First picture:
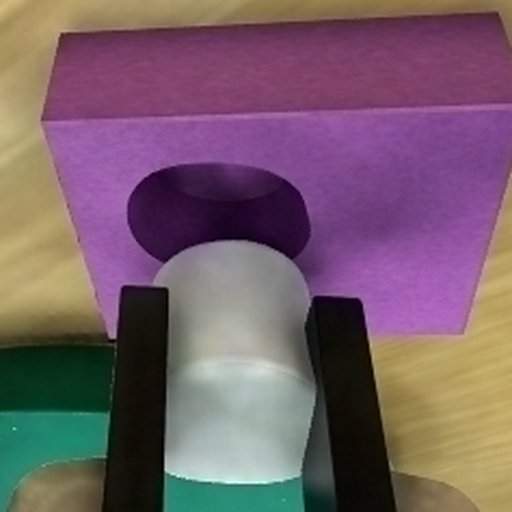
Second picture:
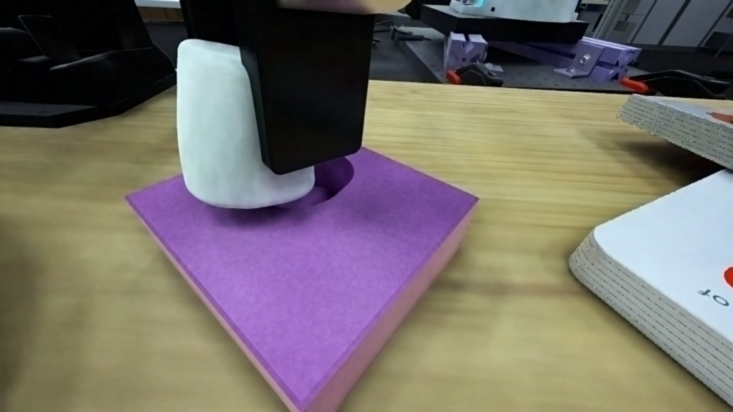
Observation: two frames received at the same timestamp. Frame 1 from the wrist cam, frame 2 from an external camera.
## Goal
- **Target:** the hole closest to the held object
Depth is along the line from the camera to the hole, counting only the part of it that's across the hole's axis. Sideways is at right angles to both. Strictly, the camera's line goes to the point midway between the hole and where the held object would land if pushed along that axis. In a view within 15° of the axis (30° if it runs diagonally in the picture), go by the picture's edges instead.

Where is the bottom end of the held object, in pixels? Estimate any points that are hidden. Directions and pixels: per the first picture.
(229, 297)
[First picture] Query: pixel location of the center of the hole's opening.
(216, 224)
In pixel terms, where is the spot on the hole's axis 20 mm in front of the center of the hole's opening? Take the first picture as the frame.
(215, 333)
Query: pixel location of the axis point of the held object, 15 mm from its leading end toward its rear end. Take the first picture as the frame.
(231, 363)
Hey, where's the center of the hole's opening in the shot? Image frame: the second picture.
(301, 171)
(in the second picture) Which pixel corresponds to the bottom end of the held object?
(252, 184)
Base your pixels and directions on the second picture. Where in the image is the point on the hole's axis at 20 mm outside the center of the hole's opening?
(291, 104)
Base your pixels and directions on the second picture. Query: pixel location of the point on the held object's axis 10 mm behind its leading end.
(254, 147)
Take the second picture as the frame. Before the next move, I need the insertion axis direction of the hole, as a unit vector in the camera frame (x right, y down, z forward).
[-0.04, 0.76, 0.65]
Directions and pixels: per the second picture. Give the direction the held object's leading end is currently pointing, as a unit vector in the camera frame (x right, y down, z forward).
[-0.24, 0.84, 0.49]
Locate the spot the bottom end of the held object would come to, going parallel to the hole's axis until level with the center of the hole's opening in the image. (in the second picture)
(256, 197)
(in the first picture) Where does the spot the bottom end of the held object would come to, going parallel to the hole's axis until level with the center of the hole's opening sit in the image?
(229, 277)
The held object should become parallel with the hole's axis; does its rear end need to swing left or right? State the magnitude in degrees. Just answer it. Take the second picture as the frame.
14.4° left
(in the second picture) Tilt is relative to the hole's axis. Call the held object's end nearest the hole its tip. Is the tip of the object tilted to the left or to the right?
The tip is tilted to the left.
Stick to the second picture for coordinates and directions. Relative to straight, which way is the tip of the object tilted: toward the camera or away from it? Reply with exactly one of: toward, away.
toward
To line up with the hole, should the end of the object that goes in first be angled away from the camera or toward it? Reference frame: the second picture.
away
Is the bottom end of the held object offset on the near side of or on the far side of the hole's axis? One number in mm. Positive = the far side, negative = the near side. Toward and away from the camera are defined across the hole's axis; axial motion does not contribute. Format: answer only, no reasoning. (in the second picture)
-8.9
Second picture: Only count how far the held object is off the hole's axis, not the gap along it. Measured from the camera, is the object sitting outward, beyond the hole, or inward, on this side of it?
Inward
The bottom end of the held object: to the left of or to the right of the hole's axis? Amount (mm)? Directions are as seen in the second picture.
13.0 mm left
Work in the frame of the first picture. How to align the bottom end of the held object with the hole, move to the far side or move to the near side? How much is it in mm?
15.6 mm to the near side
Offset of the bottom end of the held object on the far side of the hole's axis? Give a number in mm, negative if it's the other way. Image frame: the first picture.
15.6
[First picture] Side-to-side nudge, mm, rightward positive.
-2.2 mm
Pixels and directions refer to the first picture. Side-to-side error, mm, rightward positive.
2.2 mm
